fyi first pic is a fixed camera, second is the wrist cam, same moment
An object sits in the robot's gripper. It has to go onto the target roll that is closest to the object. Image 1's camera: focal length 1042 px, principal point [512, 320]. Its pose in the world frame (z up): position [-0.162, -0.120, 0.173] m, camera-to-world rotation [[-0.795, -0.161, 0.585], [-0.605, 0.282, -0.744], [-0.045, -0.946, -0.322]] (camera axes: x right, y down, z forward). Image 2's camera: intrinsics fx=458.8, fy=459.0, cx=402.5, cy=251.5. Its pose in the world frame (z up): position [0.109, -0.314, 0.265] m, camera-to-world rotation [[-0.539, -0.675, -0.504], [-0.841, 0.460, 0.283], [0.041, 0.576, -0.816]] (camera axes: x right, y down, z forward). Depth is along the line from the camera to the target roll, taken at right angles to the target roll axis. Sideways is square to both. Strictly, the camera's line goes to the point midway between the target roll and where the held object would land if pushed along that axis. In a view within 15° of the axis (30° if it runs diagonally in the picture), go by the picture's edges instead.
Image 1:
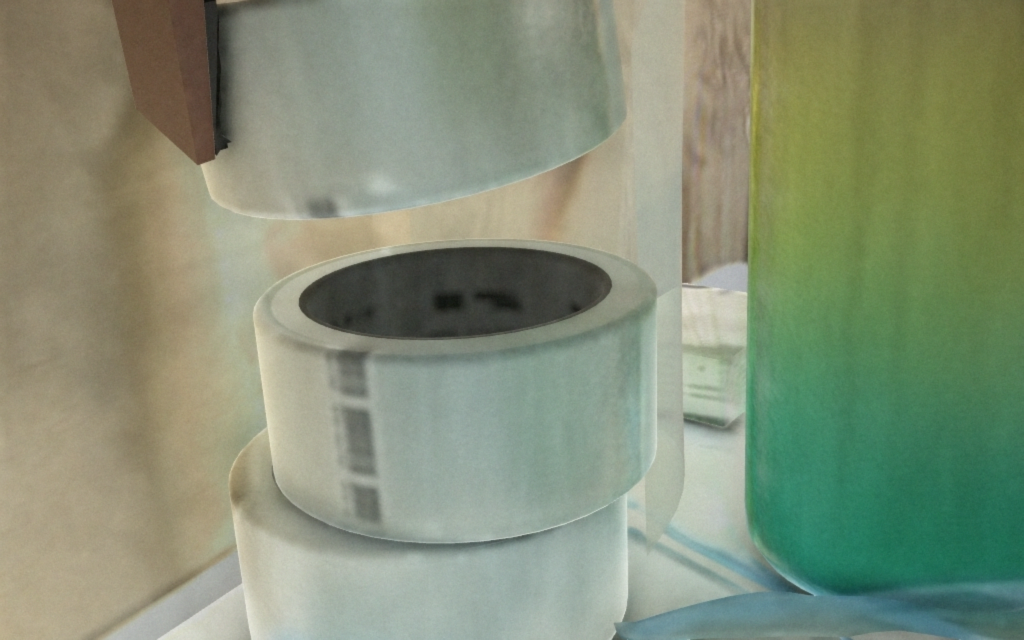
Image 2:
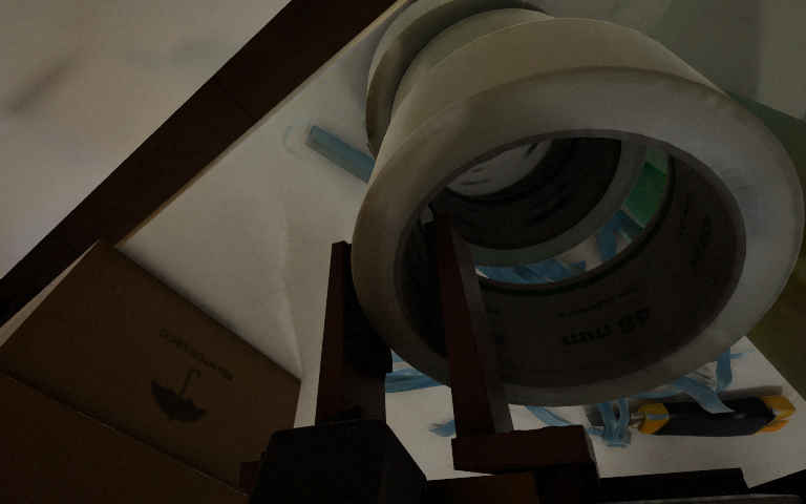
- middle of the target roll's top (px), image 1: [455, 286]
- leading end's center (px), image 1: [419, 146]
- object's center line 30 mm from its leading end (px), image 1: [394, 28]
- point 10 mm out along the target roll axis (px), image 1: [453, 250]
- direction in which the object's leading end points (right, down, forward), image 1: [0.17, 0.90, 0.40]
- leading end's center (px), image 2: [535, 193]
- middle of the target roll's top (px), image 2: [519, 167]
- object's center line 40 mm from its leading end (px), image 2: [553, 270]
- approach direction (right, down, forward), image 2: [-0.04, -0.58, 0.82]
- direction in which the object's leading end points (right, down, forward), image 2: [0.11, -0.61, 0.79]
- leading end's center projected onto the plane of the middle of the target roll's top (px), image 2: [510, 150]
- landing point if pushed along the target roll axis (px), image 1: [429, 282]
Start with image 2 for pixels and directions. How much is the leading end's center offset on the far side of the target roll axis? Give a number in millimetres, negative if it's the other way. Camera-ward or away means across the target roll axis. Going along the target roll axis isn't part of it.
-9.1
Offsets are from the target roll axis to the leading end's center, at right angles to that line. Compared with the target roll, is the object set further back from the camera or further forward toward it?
Further forward
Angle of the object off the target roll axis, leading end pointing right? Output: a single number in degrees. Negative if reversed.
9
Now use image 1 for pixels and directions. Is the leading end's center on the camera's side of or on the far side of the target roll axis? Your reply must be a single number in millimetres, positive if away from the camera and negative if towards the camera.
6.0
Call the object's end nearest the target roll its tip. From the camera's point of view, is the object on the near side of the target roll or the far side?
The far side.
